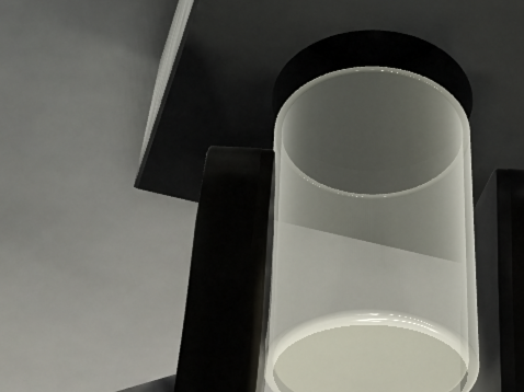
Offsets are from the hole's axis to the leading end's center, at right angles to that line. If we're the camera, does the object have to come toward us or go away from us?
toward us
